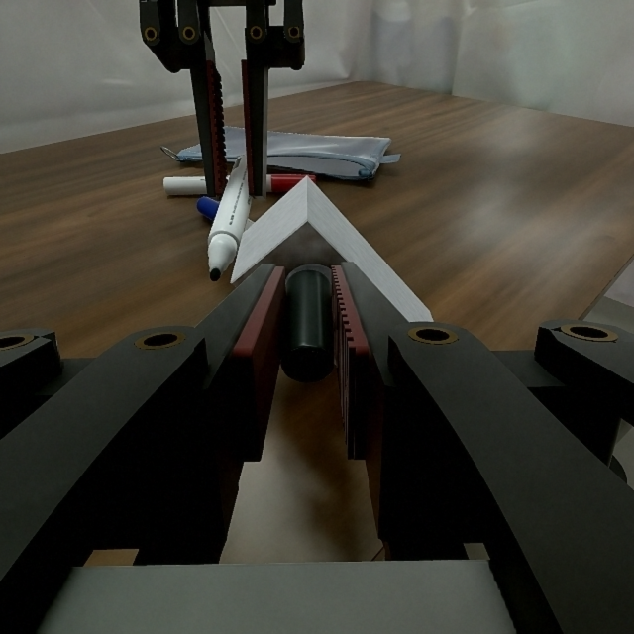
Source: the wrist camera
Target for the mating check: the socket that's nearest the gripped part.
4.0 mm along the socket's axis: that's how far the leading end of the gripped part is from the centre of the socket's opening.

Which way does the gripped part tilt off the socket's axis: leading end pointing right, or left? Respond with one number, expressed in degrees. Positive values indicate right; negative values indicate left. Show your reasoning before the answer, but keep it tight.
Leading end at (308, 289)
30 mm back along its center line: (307, 347)
If it were straight, that would be at (309, 350)
The difference has a component of 1.2 px left
At about 3.37 px/mm, that's 1.2 / 3.37 = 0.4 mm
Its tail end leans asin(0.4 / 30) = 1° that way, so its leading end points right
Final answer: 1

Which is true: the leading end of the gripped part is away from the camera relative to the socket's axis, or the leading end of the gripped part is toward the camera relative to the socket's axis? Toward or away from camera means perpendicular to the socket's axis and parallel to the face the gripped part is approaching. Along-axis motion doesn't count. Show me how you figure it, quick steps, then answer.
Leading end at (308, 289), socket at (312, 288)
Gap along the axis ≈ 4.0 mm
Pushed straight in, it lands at (308, 283)
Its miss has a component of 5.3 px toward the camera
Scale that way ≈ 2.2 px/mm
Offset = 5.3 / 2.2 = 2.4 mm
Final answer: Toward

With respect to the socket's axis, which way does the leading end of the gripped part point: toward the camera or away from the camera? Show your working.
Leading end at (308, 289)
30 mm back along its center line: (307, 347)
If it were straight, that would be at (309, 350)
The difference has a component of 2.9 px toward the camera
At about 2.36 px/mm, that's 2.9 / 2.36 = 1.2 mm
Its tail end leans asin(1.2 / 30) = 2° that way, so its leading end points away from the camera
Final answer: Away
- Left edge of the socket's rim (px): (283, 288)
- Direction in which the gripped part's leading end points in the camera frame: [-0.01, -0.63, 0.78]
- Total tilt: 2 deg
